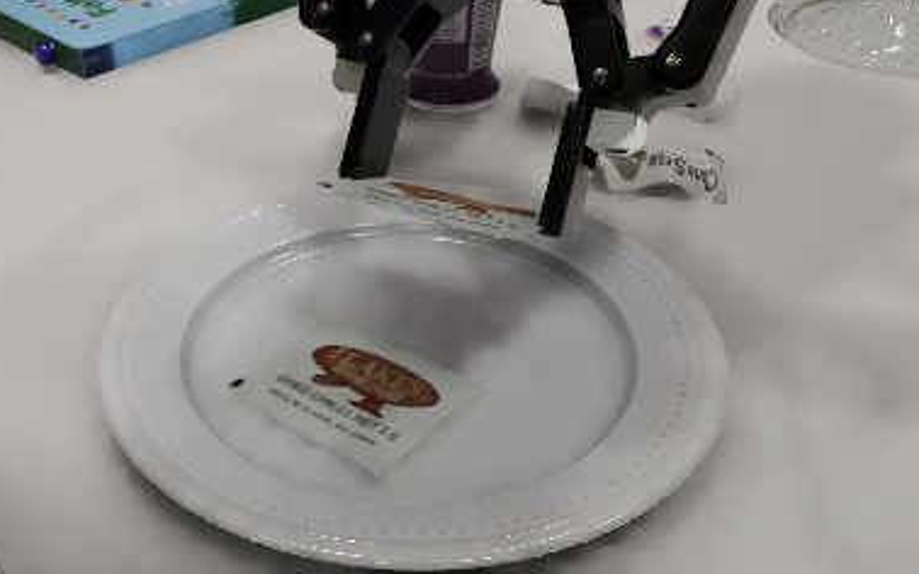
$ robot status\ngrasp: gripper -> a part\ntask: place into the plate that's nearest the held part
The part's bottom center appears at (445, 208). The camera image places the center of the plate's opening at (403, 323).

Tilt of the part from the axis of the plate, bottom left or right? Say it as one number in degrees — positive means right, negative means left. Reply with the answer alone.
-8
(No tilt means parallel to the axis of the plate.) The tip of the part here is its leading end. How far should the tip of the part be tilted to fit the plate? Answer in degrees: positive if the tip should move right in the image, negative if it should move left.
+8°
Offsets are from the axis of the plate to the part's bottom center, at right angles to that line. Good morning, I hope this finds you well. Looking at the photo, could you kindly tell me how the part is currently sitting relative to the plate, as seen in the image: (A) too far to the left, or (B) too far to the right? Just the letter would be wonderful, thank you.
B
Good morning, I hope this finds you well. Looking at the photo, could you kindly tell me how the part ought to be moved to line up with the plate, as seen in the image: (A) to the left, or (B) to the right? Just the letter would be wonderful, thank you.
A
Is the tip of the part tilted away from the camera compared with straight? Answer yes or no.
no
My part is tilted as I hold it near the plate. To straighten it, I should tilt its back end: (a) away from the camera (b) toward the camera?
b
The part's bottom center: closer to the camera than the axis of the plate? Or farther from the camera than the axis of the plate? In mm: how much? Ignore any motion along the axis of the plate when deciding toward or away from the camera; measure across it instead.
farther, 3 mm
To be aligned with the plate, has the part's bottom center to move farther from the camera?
no
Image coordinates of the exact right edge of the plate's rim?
(697, 329)
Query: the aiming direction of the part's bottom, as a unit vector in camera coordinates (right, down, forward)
[-0.13, 0.97, 0.19]
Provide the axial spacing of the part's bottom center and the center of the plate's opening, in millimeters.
40 mm
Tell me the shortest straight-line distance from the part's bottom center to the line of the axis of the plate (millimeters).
13 mm
